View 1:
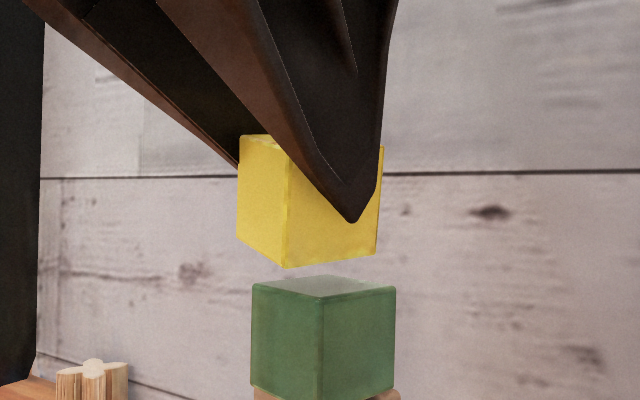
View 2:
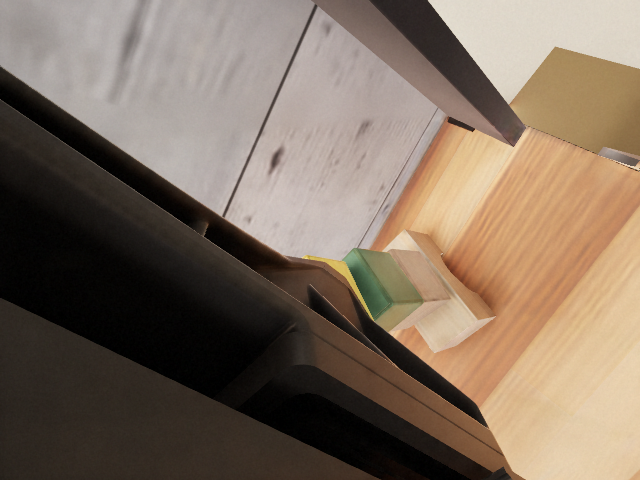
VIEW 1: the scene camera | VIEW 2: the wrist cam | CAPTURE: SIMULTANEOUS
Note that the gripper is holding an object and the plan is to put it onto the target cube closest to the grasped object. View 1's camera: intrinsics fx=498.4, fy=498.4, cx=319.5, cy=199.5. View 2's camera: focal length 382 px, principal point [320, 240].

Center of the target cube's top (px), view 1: [324, 284]
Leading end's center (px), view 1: [304, 246]
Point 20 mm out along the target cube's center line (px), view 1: [325, 211]
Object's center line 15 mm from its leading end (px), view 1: [307, 193]
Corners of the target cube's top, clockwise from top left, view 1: [249, 282], [327, 272], [399, 285], [319, 298]
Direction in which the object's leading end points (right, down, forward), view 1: [-0.06, 0.98, 0.20]
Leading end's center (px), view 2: [331, 309]
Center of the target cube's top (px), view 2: [349, 295]
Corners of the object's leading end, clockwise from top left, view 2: [290, 293], [344, 260], [378, 328], [318, 359]
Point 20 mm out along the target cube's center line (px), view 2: [318, 296]
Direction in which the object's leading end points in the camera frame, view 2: [0.48, 0.12, 0.87]
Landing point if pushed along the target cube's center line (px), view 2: [346, 308]
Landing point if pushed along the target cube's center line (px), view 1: [303, 282]

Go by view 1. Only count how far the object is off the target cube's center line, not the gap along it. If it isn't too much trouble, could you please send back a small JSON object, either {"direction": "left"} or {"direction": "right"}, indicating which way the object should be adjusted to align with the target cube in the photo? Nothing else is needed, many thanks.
{"direction": "right"}

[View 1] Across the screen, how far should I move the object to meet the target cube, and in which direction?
5.6 mm to the right

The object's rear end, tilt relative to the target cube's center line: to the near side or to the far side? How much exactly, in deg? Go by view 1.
Near side, 12 degrees

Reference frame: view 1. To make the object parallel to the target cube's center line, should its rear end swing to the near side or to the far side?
Far side

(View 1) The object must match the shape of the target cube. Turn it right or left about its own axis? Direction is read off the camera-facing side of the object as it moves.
Right

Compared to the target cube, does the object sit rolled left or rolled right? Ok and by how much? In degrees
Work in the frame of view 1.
Left, 9 degrees

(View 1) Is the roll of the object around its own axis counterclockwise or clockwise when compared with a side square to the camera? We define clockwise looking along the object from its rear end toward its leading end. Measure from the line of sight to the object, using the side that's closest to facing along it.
Counterclockwise

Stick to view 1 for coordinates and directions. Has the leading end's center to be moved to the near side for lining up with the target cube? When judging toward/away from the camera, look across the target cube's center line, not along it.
Yes
